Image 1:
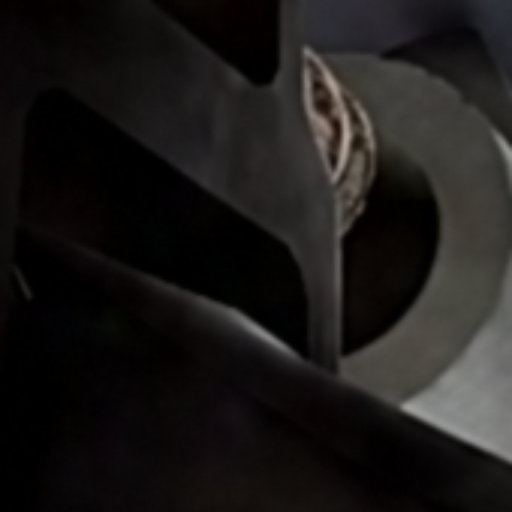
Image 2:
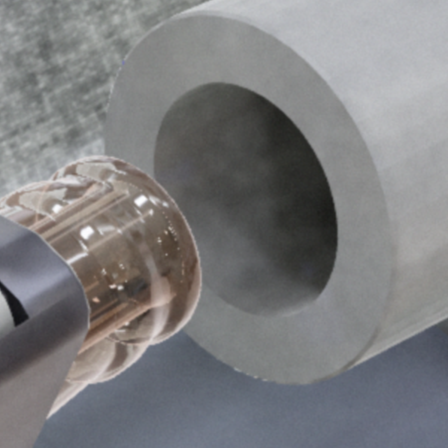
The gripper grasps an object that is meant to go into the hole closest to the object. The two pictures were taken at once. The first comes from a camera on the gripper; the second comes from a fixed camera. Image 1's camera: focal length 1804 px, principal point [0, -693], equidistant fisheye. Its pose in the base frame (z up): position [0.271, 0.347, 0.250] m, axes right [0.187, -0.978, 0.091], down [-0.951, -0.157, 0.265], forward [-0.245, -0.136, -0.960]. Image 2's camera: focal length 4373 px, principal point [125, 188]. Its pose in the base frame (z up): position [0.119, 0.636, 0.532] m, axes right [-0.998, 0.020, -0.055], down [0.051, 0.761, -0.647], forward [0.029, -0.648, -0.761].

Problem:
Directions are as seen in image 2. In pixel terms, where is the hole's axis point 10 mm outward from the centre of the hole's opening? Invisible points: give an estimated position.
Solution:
[192, 225]
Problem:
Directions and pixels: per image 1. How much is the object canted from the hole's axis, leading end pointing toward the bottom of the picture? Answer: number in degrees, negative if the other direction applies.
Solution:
3
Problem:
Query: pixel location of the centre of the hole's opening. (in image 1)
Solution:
[313, 240]
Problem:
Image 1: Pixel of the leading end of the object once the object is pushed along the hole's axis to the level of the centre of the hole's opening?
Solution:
[329, 219]
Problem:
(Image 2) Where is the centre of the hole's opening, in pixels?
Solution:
[244, 200]
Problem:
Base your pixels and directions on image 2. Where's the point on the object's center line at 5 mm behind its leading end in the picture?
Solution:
[107, 257]
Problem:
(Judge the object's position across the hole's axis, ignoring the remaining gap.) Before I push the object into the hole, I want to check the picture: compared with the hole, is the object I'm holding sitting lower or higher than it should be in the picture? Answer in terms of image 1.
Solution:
higher
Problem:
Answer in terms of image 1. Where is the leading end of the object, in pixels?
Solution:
[277, 178]
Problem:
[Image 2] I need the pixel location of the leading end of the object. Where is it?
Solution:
[133, 241]
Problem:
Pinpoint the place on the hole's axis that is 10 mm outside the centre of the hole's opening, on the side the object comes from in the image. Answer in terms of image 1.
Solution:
[284, 219]
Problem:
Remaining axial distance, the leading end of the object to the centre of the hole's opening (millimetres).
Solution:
17.8 mm
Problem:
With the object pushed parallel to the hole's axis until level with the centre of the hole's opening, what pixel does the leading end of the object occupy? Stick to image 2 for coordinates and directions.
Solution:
[225, 198]
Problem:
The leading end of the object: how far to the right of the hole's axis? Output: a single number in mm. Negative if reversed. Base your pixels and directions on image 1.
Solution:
2.3
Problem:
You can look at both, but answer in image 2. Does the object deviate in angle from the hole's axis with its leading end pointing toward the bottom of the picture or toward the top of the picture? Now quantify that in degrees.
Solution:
Up, 5 degrees
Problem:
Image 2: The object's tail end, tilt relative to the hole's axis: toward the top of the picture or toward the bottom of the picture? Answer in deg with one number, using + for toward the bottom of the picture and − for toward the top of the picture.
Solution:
5
